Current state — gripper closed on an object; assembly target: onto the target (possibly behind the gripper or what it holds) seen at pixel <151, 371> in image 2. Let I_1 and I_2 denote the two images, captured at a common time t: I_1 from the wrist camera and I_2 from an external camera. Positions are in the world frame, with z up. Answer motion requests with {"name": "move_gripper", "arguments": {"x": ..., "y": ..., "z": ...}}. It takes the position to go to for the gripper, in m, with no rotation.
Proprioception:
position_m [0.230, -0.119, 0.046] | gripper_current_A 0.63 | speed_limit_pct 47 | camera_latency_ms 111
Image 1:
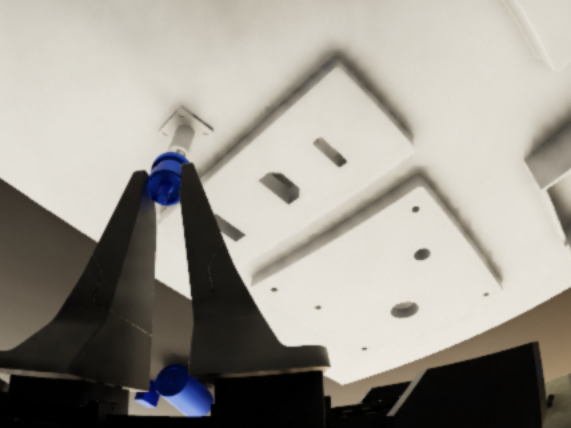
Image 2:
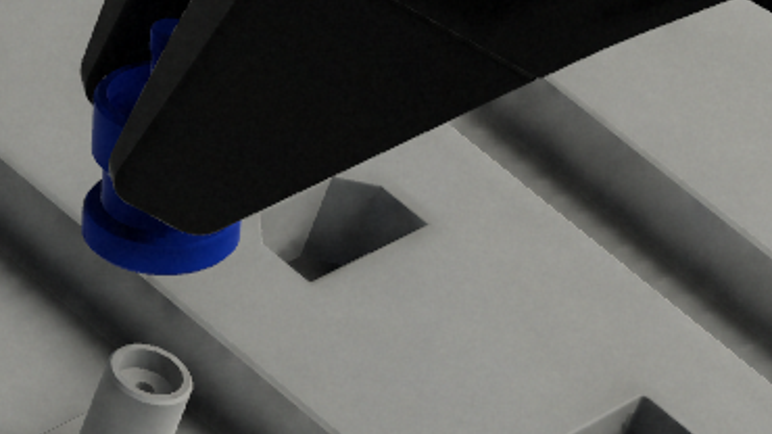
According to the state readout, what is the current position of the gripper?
[0.230, -0.119, 0.046]
